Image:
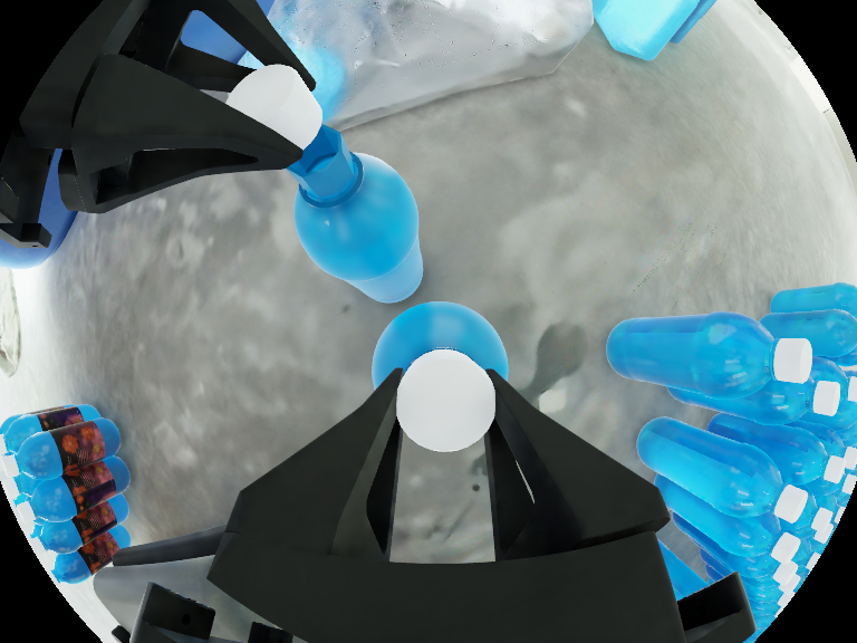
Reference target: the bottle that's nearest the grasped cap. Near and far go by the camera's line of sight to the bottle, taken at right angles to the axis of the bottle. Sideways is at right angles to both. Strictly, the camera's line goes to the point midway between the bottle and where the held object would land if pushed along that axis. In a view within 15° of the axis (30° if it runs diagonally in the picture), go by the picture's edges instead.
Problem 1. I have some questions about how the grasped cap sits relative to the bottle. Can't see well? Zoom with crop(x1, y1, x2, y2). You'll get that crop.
crop(240, 60, 420, 240)
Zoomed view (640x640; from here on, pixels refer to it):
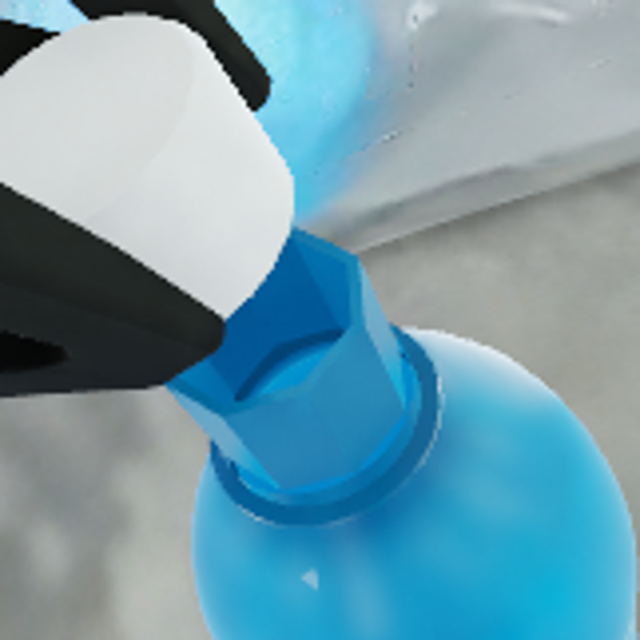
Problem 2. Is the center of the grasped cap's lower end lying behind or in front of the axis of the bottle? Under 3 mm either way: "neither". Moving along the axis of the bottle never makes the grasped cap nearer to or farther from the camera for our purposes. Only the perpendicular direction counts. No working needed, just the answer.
Behind
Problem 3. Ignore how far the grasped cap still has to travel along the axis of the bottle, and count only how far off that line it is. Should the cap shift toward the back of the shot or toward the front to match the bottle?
Toward the front
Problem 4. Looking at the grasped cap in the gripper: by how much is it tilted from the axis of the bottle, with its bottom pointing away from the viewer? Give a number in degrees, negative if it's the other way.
2
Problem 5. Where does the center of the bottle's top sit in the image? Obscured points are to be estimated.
(259, 317)
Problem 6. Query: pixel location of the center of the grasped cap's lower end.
(166, 238)
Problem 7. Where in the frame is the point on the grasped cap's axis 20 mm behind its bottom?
(80, 146)
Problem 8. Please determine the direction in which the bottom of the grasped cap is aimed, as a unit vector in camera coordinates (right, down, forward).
[0.06, -0.05, 1.00]
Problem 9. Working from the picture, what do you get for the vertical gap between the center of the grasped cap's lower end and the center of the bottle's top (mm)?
6.5 mm
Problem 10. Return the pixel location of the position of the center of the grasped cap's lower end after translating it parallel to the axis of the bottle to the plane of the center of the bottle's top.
(187, 268)
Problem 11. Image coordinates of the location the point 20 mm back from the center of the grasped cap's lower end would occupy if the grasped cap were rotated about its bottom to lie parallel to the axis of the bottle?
(92, 131)
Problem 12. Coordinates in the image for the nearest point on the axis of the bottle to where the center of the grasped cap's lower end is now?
(240, 287)
